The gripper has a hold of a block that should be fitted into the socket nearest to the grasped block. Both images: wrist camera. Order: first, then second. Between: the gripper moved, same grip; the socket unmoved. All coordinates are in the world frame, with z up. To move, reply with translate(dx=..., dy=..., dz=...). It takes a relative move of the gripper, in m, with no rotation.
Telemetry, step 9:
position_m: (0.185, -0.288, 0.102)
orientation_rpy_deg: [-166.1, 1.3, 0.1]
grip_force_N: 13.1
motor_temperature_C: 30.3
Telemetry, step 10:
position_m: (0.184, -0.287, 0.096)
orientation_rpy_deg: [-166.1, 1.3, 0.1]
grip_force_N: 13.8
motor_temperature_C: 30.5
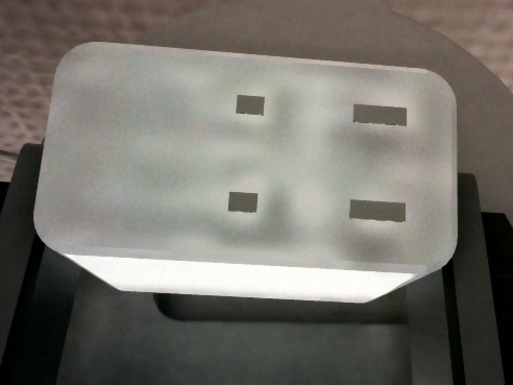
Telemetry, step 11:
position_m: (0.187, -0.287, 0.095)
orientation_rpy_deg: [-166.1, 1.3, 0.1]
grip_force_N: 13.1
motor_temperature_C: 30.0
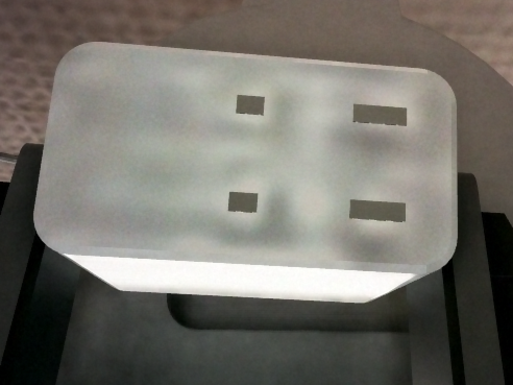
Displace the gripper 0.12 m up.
translate(dx=0.000, dy=0.000, dz=0.120)

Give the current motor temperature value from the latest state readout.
30.0 C

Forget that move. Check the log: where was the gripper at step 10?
(0.184, -0.287, 0.096)
